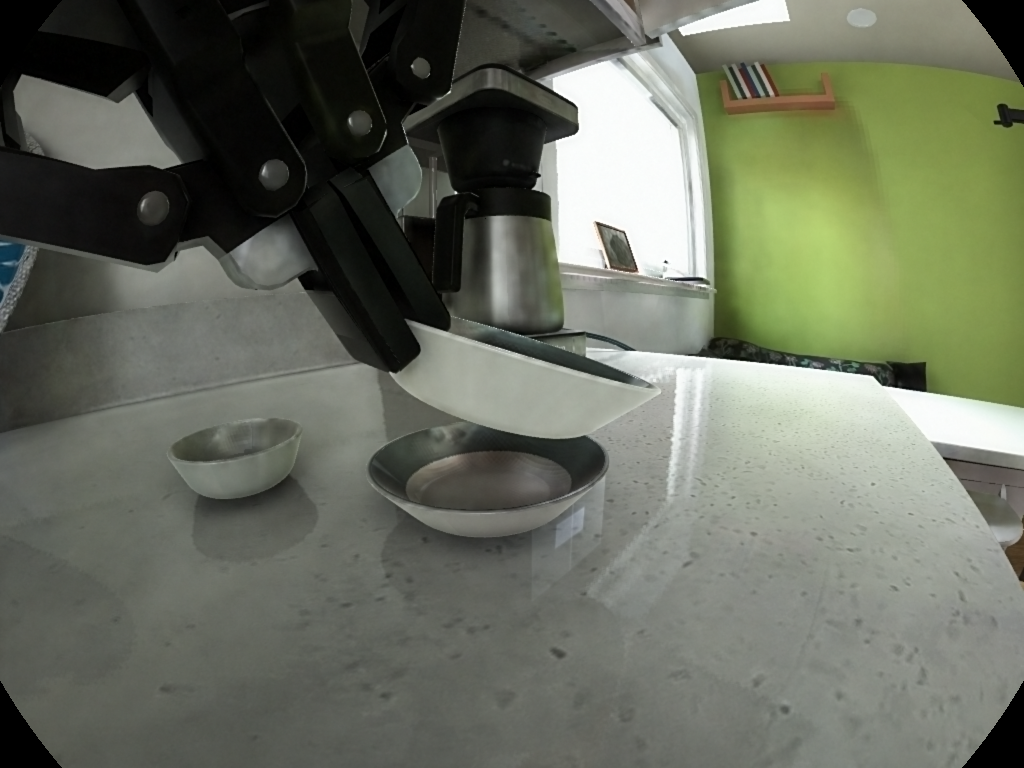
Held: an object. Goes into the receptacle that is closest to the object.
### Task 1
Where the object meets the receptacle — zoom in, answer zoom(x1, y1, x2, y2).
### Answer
zoom(180, 208, 740, 768)
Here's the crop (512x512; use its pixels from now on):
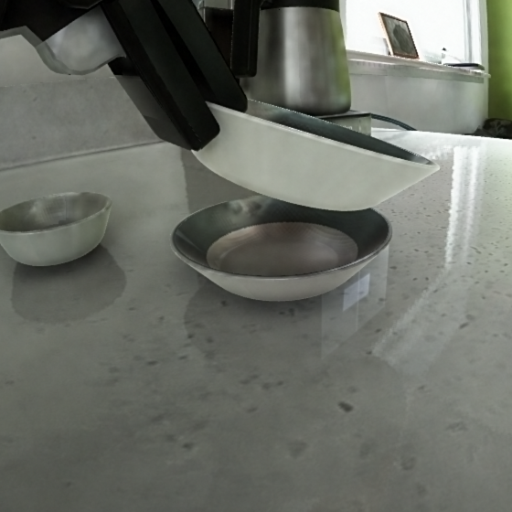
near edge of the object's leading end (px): [285, 206]
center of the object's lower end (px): [283, 179]
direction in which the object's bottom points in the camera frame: [-0.29, 0.94, 0.15]
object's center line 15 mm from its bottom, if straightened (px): [281, 132]
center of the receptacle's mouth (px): [280, 224]
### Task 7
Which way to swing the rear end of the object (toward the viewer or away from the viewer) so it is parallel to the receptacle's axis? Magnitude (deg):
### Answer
toward, 1°
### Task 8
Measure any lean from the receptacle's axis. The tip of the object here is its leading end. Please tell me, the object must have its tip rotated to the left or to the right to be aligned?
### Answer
To the right.
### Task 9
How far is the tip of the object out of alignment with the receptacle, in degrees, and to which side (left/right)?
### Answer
18 degrees, left
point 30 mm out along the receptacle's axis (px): [278, 152]
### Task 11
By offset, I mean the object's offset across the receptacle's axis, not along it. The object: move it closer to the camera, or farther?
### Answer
Farther
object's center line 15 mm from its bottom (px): [296, 134]
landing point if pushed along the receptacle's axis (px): [286, 253]
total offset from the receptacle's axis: 27 mm
